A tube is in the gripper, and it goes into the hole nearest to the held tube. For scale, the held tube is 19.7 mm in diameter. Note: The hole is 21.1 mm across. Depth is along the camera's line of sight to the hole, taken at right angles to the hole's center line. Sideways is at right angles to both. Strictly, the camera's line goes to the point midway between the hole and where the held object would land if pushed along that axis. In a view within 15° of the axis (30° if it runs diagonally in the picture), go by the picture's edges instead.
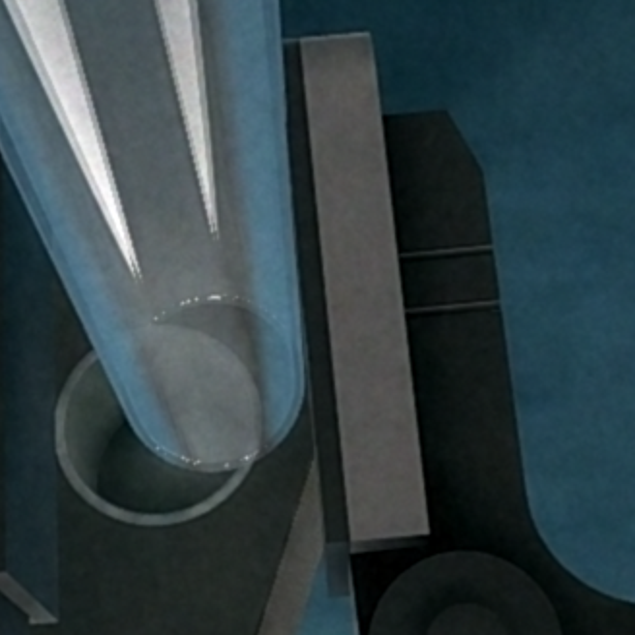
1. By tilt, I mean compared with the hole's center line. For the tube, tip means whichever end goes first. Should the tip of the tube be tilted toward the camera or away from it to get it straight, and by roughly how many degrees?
Toward the camera, 4°
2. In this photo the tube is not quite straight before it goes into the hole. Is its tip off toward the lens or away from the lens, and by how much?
Away from the lens, 4°
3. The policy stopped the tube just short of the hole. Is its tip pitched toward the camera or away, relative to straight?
Its tip is pitched away from the camera.
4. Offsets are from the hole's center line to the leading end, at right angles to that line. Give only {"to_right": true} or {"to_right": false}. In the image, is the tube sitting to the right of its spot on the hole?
{"to_right": true}
